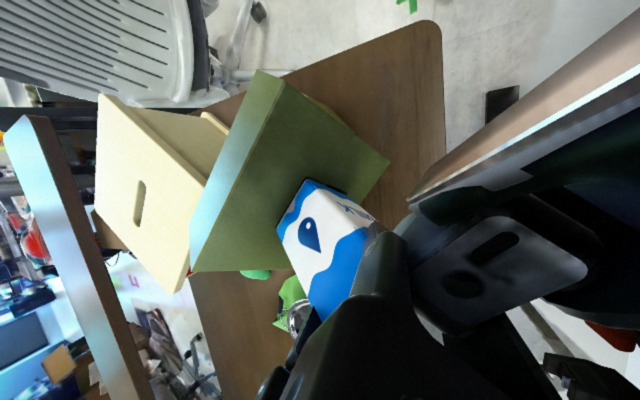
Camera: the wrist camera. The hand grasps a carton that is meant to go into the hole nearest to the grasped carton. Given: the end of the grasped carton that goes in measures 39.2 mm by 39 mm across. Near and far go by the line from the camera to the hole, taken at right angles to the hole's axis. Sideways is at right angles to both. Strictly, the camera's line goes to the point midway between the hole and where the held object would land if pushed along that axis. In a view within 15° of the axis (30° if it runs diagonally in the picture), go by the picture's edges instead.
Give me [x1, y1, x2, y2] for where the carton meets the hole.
[250, 170, 390, 310]
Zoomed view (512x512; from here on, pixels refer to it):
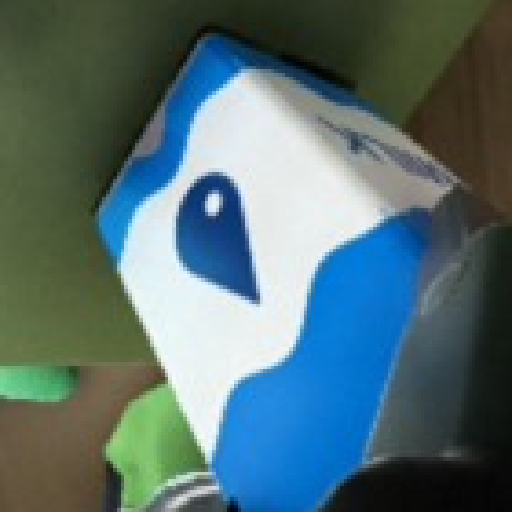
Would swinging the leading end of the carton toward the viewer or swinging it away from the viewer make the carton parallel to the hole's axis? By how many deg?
5° toward
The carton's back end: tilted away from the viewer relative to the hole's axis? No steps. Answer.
No
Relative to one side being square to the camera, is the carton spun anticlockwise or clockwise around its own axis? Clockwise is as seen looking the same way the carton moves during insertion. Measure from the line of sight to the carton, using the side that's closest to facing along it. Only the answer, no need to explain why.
Anticlockwise
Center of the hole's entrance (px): (231, 146)
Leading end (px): (229, 153)
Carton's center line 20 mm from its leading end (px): (284, 222)
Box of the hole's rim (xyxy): [85, 19, 361, 240]
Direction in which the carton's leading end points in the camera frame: [-0.46, -0.50, 0.73]
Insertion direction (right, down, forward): [-0.48, -0.56, 0.68]
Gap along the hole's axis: 2.2 mm
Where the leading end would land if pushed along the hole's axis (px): (223, 146)
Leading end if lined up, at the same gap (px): (237, 153)
